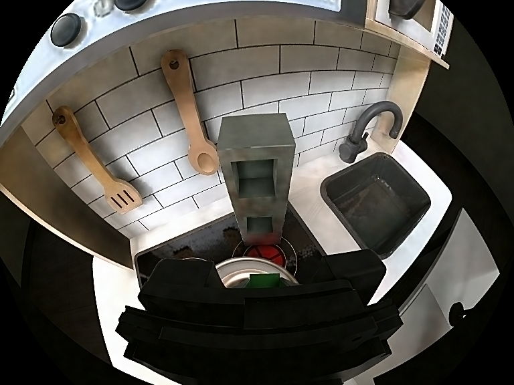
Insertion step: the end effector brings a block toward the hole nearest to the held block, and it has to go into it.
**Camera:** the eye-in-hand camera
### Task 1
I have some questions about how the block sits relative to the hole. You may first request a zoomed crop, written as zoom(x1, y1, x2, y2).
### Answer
zoom(210, 170, 340, 300)
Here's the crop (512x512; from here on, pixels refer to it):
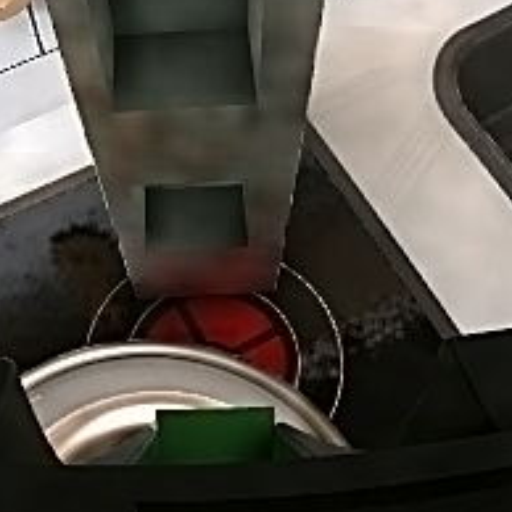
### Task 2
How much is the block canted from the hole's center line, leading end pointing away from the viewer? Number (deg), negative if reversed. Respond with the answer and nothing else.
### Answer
-1
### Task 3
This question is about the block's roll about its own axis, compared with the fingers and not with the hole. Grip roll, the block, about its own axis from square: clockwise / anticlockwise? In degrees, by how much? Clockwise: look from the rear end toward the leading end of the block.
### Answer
Clockwise, 7°
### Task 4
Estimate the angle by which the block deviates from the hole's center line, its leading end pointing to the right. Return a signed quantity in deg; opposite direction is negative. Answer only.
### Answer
1
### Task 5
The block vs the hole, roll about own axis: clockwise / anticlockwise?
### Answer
Clockwise
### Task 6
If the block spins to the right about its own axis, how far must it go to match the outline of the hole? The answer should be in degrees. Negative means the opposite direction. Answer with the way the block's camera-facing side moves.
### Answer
-8
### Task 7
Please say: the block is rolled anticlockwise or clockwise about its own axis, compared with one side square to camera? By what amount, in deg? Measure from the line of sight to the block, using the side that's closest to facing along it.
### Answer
Clockwise, 7°
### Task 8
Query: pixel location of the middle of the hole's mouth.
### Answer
(194, 219)
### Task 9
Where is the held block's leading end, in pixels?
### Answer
(206, 420)
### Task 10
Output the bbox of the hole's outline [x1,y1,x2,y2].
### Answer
[129, 178, 252, 252]
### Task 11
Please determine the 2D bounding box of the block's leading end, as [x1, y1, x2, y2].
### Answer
[149, 406, 274, 431]
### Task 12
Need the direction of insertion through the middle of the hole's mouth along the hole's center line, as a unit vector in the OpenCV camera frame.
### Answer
[-0.04, -0.81, 0.59]
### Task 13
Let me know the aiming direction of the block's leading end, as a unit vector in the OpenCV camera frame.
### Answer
[-0.03, -0.82, 0.57]
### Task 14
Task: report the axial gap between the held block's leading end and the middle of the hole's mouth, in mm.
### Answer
57 mm
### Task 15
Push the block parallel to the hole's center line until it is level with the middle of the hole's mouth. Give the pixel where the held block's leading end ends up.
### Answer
(195, 219)
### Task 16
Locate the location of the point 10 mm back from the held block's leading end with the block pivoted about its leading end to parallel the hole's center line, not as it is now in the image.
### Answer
(208, 459)
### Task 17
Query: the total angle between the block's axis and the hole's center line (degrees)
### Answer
1°
